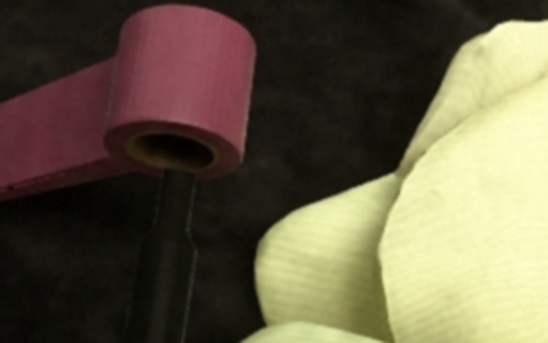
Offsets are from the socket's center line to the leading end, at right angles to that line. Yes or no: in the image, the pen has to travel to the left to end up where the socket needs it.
Yes
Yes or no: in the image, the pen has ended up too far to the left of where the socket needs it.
No
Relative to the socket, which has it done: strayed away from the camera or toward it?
toward
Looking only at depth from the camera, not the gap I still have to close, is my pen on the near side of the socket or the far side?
It's on the near side.
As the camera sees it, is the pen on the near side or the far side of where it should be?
the near side
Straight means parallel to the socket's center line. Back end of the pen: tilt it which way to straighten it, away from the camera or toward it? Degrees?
Toward the camera, 8°
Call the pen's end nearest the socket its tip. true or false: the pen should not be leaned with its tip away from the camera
false
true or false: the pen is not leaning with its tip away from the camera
true
